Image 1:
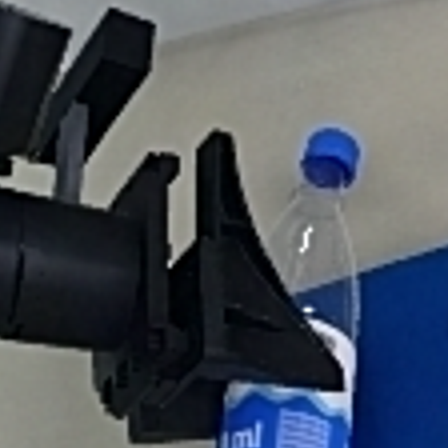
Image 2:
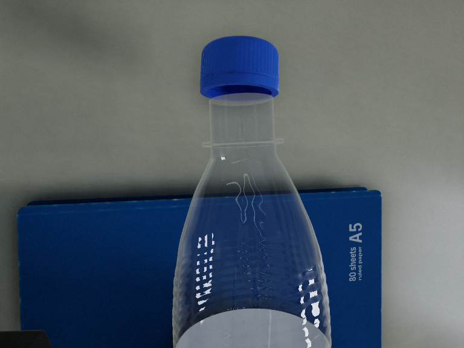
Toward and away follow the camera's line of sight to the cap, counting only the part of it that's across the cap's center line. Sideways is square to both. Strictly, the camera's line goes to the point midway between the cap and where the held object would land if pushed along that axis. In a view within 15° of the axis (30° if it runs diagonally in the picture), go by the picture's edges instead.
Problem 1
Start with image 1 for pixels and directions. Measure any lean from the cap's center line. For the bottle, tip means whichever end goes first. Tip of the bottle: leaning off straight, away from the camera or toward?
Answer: Away
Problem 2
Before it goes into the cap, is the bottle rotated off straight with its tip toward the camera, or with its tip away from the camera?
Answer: It's rotated with its tip away from the camera.
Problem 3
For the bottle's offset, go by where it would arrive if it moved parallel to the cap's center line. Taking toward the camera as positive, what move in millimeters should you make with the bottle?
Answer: -1.7 mm
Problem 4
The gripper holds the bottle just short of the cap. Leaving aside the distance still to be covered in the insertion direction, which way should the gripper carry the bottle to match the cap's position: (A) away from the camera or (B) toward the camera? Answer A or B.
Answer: A
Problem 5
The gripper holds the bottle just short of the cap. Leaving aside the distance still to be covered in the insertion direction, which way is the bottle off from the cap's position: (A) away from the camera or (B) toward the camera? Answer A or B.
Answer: B
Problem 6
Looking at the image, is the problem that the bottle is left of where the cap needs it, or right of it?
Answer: It's left of it.
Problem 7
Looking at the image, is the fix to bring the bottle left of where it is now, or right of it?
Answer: The fix is to bring it right.
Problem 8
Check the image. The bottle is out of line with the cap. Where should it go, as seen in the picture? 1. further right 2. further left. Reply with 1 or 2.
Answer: 1
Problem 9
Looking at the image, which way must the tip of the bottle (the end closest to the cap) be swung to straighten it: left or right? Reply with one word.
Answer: right
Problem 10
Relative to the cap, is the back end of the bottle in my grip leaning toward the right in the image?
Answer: Yes
